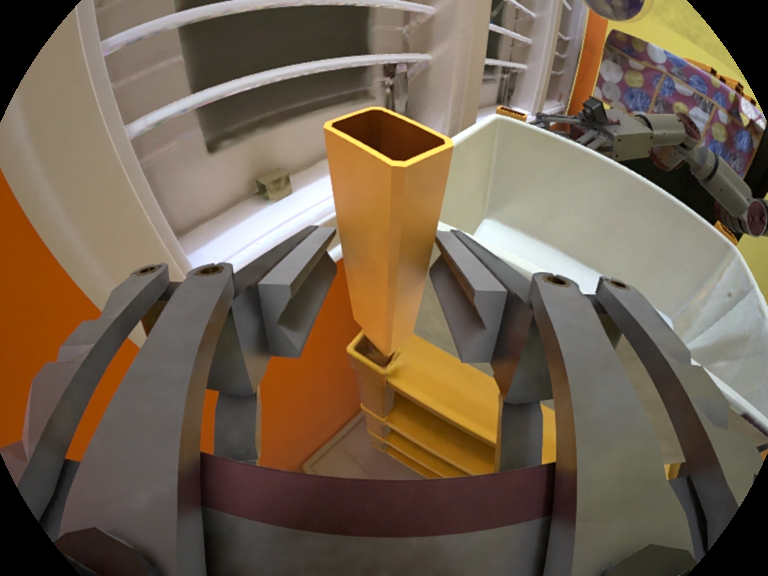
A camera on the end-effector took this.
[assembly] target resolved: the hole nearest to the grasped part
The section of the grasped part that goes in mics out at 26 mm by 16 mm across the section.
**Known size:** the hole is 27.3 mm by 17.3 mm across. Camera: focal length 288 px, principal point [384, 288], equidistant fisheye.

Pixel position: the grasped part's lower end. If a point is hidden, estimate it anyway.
[382, 336]
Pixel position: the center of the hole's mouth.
[373, 350]
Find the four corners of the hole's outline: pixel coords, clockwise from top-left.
[365, 333], [394, 351], [381, 368], [352, 349]
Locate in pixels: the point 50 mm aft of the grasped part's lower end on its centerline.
[383, 299]
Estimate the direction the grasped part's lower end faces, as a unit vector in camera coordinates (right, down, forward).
[-0.01, 0.53, 0.85]
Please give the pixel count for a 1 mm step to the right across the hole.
1.3
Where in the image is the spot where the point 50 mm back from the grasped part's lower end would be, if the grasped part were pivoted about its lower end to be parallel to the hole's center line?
[382, 289]
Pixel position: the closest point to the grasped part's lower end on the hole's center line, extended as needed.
[372, 331]
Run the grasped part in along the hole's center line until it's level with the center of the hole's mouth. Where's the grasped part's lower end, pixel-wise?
[382, 355]
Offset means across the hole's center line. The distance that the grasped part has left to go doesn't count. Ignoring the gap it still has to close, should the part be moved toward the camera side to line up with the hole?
No
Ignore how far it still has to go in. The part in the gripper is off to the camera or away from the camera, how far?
To the camera, 4.4 mm.
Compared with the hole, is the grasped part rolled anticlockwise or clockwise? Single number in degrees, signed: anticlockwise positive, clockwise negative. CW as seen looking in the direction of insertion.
-14
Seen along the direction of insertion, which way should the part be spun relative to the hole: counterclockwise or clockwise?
It should be spun counterclockwise.
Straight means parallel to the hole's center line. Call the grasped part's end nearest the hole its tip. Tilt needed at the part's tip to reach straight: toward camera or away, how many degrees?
Toward, 7°
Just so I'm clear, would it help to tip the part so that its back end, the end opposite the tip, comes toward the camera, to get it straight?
No
